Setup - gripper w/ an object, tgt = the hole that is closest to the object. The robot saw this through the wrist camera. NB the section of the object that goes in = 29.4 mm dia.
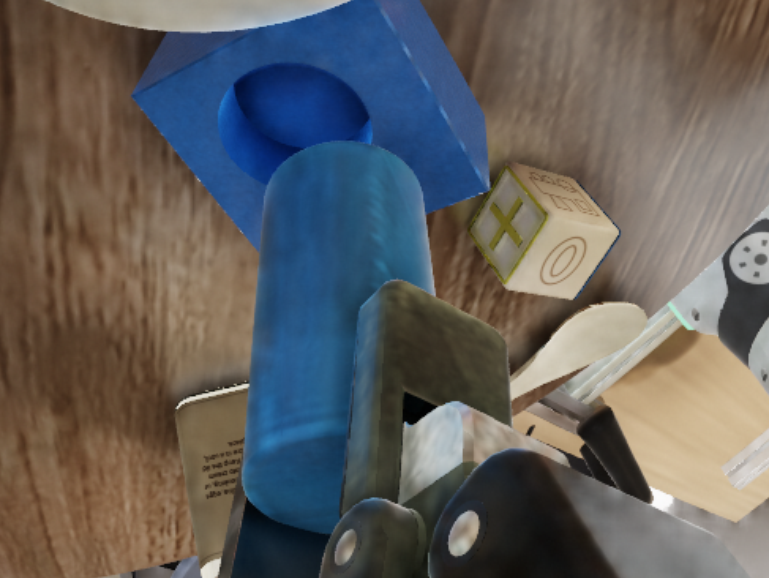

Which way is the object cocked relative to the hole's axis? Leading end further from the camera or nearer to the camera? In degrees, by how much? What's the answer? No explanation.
nearer, 1 deg

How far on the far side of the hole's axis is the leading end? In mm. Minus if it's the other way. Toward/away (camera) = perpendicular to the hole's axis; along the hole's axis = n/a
-2.4

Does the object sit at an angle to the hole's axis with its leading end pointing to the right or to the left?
left

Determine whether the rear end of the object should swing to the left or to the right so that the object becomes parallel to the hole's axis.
left

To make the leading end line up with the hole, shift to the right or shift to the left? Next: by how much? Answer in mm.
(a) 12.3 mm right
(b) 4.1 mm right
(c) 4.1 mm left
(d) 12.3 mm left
d

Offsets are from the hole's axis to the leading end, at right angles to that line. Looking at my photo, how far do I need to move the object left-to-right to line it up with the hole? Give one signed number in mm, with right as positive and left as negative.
-12.3 mm
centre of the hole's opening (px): [294, 130]
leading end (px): [343, 202]
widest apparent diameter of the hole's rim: 155 px
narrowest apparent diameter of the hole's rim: 127 px
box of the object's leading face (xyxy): [264, 138, 422, 259]
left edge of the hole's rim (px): [218, 115]
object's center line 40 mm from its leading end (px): [346, 374]
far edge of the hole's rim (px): [283, 190]
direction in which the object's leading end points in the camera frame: [0.01, -0.69, 0.72]
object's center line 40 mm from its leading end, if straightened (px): [317, 368]
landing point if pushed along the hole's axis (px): [354, 133]
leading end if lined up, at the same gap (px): [276, 199]
